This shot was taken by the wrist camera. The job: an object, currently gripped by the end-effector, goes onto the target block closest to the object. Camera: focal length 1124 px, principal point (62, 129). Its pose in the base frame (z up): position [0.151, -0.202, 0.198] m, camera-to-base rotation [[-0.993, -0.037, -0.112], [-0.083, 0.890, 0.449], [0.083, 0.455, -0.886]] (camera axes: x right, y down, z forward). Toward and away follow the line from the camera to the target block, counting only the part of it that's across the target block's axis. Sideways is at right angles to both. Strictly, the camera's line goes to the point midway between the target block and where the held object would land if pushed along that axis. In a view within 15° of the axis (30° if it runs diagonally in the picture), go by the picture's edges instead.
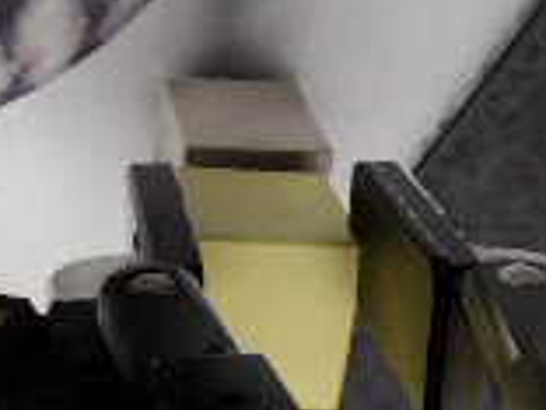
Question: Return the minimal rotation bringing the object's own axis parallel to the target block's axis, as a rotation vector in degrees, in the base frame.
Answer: [-7, -3, 0]

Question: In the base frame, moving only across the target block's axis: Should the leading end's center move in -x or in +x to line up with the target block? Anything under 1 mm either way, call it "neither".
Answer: -x

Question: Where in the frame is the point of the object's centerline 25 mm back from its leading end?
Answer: (259, 316)

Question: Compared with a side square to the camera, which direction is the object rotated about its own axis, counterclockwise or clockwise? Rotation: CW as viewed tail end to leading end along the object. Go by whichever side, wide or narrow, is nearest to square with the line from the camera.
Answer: Clockwise

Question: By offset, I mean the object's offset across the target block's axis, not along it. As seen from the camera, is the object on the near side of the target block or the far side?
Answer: far

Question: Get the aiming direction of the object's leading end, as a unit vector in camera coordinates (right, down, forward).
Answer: [-0.03, -0.34, 0.94]

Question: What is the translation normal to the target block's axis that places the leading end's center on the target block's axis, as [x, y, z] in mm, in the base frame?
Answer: [-3.9, -5.6, 0.0]

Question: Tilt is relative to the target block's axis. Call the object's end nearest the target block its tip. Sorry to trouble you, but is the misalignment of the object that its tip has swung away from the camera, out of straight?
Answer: Yes

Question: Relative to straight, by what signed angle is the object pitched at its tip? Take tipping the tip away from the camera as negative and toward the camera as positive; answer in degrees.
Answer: -8°

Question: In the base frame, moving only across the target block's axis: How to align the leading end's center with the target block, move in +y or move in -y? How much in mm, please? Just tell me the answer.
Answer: -y, 5.6 mm

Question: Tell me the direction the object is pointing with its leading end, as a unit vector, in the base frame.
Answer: [-0.06, 0.12, -0.99]

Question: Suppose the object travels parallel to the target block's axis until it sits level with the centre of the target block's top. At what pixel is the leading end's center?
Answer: (225, 229)

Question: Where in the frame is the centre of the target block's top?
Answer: (251, 203)

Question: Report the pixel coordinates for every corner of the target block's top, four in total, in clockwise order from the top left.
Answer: (184, 145), (337, 151), (314, 256), (168, 253)

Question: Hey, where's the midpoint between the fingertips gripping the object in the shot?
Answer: (258, 219)

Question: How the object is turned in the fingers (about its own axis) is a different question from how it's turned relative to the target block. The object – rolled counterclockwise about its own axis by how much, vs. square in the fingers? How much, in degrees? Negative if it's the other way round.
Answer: -6

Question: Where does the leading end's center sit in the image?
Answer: (231, 245)

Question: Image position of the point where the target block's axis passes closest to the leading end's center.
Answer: (258, 219)
